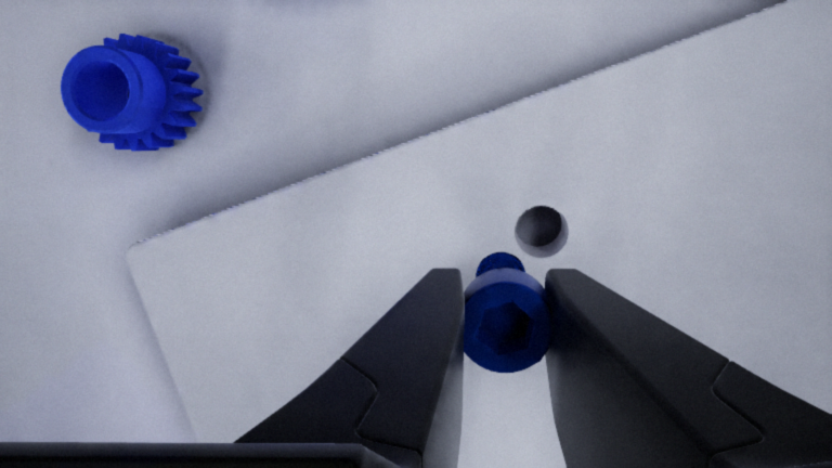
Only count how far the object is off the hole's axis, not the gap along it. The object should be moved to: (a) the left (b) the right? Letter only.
b
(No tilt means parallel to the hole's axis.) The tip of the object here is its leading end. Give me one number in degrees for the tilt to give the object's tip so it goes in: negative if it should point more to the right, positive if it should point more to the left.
-2°
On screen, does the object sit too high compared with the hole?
No
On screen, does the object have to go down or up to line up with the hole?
Up
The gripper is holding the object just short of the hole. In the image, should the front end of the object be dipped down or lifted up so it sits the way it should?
down
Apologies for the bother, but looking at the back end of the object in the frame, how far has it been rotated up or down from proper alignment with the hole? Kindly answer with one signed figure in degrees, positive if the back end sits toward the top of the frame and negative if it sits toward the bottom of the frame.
-5°
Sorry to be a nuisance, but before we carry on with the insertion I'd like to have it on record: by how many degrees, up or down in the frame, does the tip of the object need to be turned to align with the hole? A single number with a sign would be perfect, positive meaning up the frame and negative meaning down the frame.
-5°
